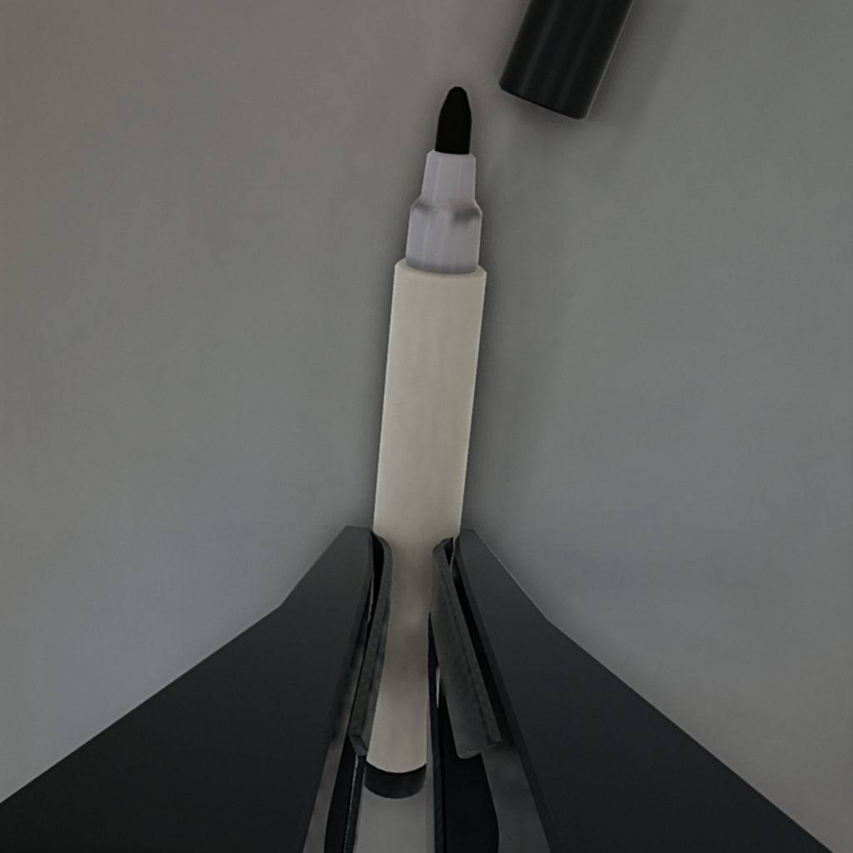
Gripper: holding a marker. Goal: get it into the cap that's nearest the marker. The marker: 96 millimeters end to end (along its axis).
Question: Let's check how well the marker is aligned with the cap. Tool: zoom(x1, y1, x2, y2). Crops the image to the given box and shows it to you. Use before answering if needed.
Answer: zoom(210, 0, 660, 450)
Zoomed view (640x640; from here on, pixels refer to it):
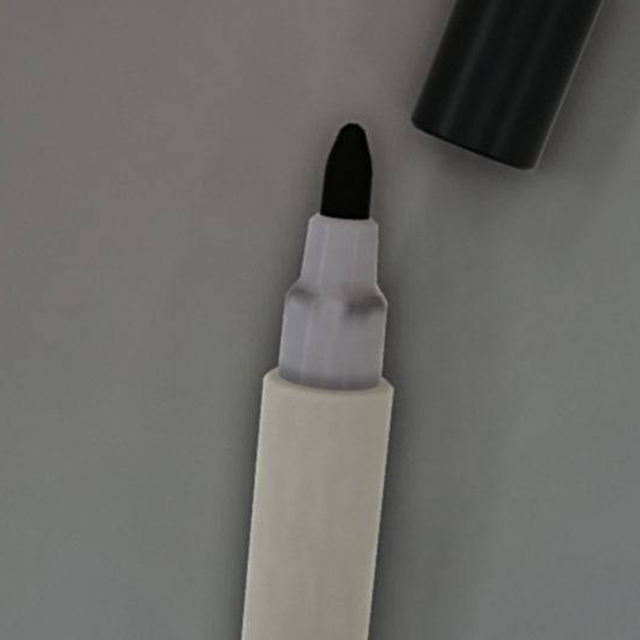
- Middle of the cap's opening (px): (471, 148)
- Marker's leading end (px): (353, 123)
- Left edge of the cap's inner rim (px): (418, 127)
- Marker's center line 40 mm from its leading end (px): (308, 601)
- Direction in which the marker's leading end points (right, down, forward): [0.09, -0.92, -0.38]
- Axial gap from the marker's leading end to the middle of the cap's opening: 1.3 mm
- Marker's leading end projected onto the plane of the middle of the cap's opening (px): (359, 106)
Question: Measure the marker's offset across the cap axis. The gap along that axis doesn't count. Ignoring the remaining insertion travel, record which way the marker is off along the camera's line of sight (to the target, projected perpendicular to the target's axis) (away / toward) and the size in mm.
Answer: Toward, 3.2 mm
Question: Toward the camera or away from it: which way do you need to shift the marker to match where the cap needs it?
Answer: Away
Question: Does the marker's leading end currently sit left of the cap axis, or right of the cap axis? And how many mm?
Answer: Left, 9.3 mm
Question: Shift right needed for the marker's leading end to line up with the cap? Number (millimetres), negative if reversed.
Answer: 9.3
